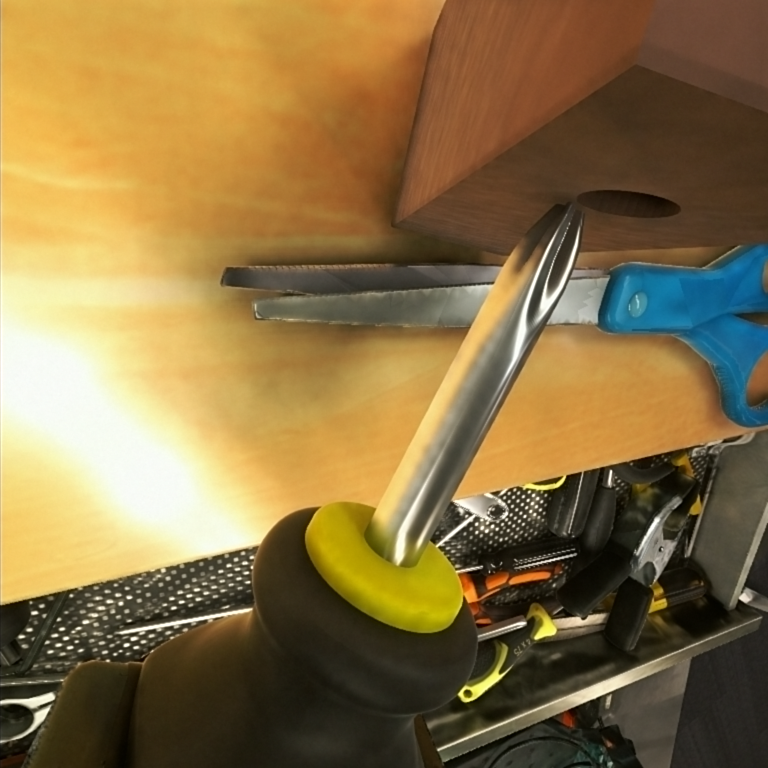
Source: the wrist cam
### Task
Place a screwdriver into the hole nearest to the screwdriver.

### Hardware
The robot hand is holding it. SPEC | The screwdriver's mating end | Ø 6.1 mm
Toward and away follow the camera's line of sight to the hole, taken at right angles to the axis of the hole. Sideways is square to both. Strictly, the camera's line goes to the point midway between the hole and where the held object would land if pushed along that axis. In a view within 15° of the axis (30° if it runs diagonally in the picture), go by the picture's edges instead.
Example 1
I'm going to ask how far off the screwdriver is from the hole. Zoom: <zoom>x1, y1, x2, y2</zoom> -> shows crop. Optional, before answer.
<zoom>368, 140, 768, 540</zoom>
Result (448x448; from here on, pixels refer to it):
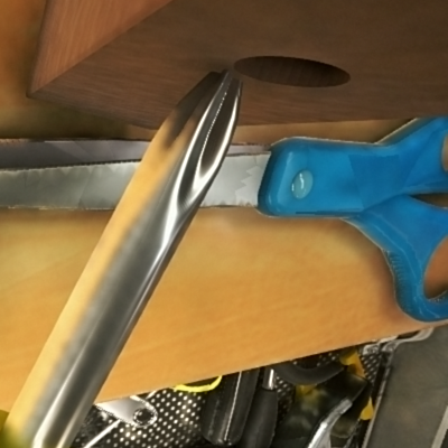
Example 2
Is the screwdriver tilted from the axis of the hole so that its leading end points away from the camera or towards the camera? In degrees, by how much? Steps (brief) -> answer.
If it were straight, the screwdriver would be seen about 78° from end-on
It's seen about 66° from end-on
Its tail end leans 78 - 66 = 12° towards the camera, so its leading end points away from the camera
Final answer: Away, 12°
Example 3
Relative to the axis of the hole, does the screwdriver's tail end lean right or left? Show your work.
Leading end at [226, 77]
30 mm back along its center line: [57, 390]
If it were straight, that would be at [122, 395]
The difference has a component of 55.4 px left
At about 10.88 px/mm, that's 55.4 / 10.88 = 5.1 mm
Its tail end leans asin(5.1 / 30) = 10° that way, so its leading end points right
Final answer: Left
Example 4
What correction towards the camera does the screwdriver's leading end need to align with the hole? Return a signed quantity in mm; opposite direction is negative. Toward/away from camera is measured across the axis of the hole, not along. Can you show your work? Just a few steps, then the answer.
Leading end at [226, 77], hole at [288, 72]
Gap along the axis ≈ 0.5 mm
Pushed straight in, it lands at [228, 70]
Its miss has a component of 6.7 px away from the camera
Scale that way ≈ 3.39 px/mm
Offset = 6.7 / 3.39 = 2.0 mm
Final answer: 2.0
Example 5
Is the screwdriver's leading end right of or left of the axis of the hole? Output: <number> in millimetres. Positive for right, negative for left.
-4.2
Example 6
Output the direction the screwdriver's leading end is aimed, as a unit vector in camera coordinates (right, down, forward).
[0.45, -0.89, -0.10]
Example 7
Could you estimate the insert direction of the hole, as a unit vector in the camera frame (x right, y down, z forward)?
[0.22, -0.94, -0.26]
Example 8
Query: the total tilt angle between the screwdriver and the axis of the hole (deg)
16°
